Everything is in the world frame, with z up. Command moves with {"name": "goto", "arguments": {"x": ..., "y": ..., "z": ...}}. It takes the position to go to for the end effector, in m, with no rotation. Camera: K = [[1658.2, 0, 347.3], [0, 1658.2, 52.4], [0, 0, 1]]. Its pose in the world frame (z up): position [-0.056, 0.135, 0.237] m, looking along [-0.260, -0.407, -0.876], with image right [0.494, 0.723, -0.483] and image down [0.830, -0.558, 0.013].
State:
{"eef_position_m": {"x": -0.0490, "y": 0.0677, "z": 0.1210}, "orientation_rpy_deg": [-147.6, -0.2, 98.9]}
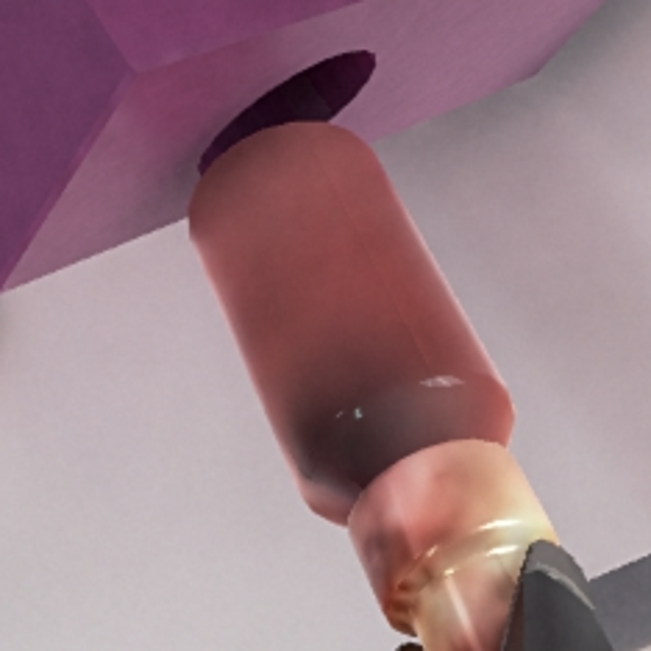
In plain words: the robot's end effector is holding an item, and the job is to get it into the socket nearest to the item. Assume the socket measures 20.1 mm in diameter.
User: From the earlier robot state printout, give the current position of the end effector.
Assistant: {"x": -0.0490, "y": 0.0677, "z": 0.1210}
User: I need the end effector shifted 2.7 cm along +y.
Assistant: {"name": "goto", "arguments": {"x": -0.0490, "y": 0.0947, "z": 0.1210}}
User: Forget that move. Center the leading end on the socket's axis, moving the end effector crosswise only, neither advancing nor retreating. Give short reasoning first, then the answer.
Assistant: Now at {"x": -0.0490, "y": 0.0677, "z": 0.1210}
Move by {"x": -0.0004, "y": 0.0040, "z": -0.0022}
x: -0.0490 - 0.0004 = -0.0494
y: 0.0677 + 0.0040 = 0.0717
z: 0.1210 - 0.0022 = 0.1188
So: {"name": "goto", "arguments": {"x": -0.0494, "y": 0.0717, "z": 0.1188}}
